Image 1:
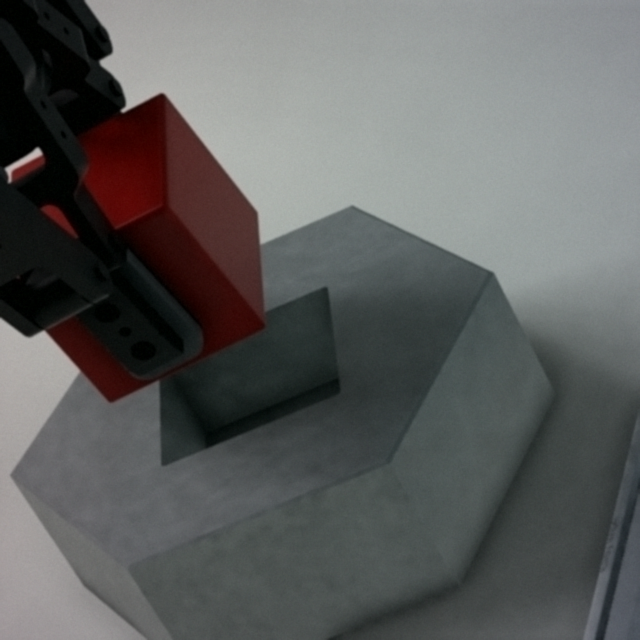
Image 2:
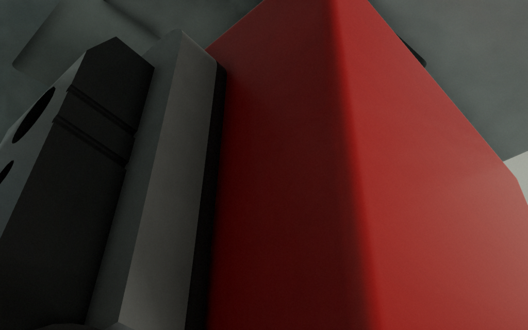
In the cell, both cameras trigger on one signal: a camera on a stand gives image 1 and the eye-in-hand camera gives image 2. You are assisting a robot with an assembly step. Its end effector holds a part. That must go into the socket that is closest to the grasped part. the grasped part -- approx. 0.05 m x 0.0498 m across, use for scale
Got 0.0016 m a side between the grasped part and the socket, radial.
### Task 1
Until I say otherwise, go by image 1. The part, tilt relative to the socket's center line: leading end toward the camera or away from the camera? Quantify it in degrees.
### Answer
Away, 4.8 deg

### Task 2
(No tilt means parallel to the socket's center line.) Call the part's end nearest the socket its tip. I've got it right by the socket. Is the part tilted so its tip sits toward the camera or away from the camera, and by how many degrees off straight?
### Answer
Tip away from the camera, 4.8°

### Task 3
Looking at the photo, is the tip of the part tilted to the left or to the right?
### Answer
To the right.

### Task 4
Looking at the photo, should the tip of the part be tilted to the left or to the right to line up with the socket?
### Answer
To the left.

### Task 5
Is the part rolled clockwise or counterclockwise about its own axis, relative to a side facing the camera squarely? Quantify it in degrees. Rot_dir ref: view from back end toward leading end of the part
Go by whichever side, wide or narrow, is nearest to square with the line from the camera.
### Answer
Clockwise, 23.6 deg

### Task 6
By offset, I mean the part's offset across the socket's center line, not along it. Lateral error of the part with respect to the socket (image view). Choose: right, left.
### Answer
Left

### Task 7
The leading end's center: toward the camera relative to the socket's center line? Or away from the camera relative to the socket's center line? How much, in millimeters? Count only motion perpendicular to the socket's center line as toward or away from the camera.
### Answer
Away, 13.3 mm

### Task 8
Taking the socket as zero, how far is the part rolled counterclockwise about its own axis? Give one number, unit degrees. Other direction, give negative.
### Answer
-3.7

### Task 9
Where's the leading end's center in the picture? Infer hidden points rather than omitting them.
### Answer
(185, 307)

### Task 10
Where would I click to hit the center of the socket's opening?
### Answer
(246, 374)

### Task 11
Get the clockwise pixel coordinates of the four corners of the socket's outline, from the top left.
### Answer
(158, 356), (327, 285), (340, 393), (161, 467)

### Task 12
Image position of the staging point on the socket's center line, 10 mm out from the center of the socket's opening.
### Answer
(230, 347)

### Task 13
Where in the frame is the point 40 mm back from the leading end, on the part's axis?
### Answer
(105, 211)

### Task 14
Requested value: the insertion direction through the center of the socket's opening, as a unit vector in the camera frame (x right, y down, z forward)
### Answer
[0.42, 0.75, 0.52]

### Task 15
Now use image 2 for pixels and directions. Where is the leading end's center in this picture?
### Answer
(297, 165)

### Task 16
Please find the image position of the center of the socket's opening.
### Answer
(217, 65)

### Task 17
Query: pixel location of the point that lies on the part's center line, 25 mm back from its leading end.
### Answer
(300, 307)

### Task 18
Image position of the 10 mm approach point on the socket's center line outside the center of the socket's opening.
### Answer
(212, 107)

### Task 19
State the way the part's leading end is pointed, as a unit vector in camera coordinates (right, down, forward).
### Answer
[0.03, -0.71, 0.70]

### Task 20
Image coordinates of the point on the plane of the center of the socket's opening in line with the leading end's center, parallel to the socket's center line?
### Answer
(295, 74)

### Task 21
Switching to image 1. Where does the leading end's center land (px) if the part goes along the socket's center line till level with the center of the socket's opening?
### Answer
(218, 361)
